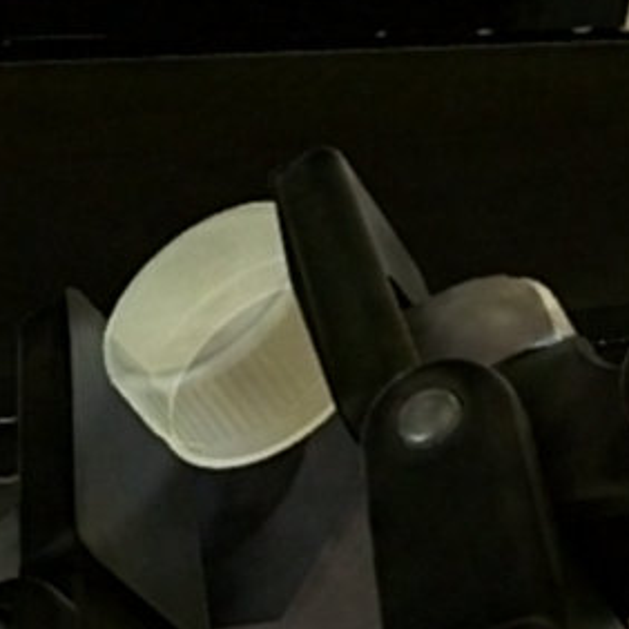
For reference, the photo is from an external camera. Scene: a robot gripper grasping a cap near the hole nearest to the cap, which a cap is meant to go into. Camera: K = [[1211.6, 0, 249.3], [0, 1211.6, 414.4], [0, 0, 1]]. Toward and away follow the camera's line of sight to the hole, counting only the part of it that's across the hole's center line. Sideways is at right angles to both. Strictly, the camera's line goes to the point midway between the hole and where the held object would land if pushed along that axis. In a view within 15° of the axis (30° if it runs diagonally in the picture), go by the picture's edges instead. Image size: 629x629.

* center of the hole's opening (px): (198, 453)
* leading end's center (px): (267, 369)
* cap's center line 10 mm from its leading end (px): (217, 307)
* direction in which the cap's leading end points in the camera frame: [0.52, 0.62, 0.59]
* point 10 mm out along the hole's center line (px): (149, 410)
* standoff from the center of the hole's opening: 5.9 mm
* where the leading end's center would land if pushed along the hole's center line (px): (293, 396)
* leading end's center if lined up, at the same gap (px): (170, 429)
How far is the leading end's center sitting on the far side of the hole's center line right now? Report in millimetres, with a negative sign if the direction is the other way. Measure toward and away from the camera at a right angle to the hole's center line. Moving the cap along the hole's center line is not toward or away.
-4.4
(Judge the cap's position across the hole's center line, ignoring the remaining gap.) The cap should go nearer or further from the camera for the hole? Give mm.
Further, 4.4 mm.
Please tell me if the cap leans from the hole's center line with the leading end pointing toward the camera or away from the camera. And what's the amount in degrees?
toward, 9°
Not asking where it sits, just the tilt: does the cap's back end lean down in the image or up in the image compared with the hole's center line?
up
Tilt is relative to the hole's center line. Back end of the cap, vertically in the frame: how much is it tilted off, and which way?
4°, up
